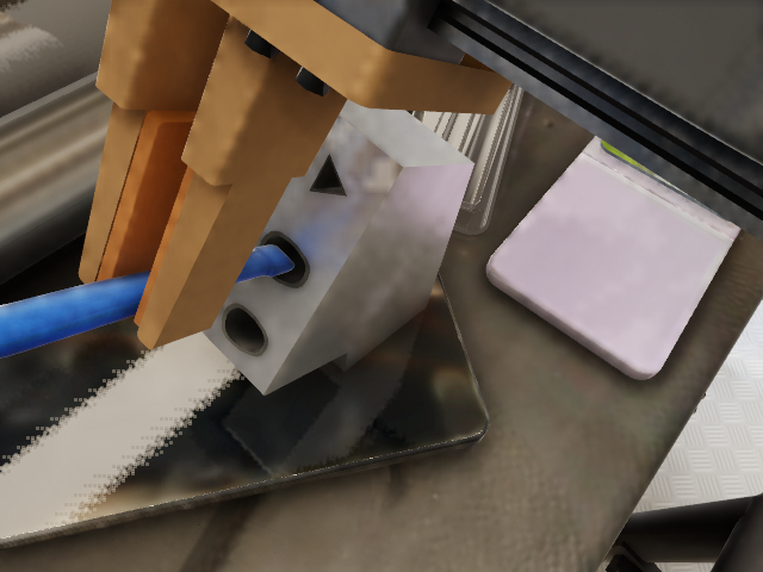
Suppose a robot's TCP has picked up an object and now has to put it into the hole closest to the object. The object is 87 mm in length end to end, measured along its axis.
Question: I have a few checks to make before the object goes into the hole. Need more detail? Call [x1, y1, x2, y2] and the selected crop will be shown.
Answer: [220, 200, 340, 320]
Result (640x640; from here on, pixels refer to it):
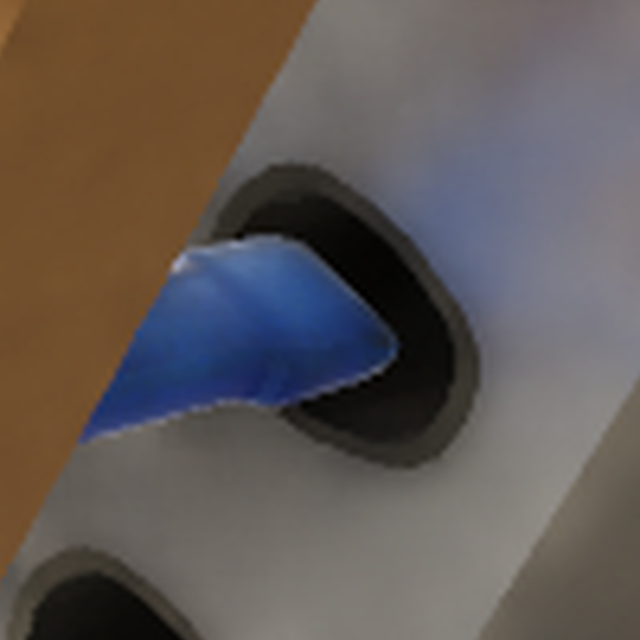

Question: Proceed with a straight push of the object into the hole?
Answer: Yes. It's lined up and straight, so slide it straight in.

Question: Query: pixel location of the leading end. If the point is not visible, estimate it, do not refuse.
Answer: (350, 296)

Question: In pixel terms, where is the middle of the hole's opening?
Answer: (336, 323)

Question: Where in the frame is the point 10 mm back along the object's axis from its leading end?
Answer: (196, 336)

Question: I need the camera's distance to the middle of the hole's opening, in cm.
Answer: 14.9 cm

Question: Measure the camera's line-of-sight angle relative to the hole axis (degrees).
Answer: 39

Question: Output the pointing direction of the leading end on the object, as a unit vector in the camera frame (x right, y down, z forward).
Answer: [0.50, -0.21, 0.84]

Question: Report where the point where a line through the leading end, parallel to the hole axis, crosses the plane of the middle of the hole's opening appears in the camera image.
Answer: (355, 295)

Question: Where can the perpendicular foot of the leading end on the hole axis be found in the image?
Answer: (331, 325)
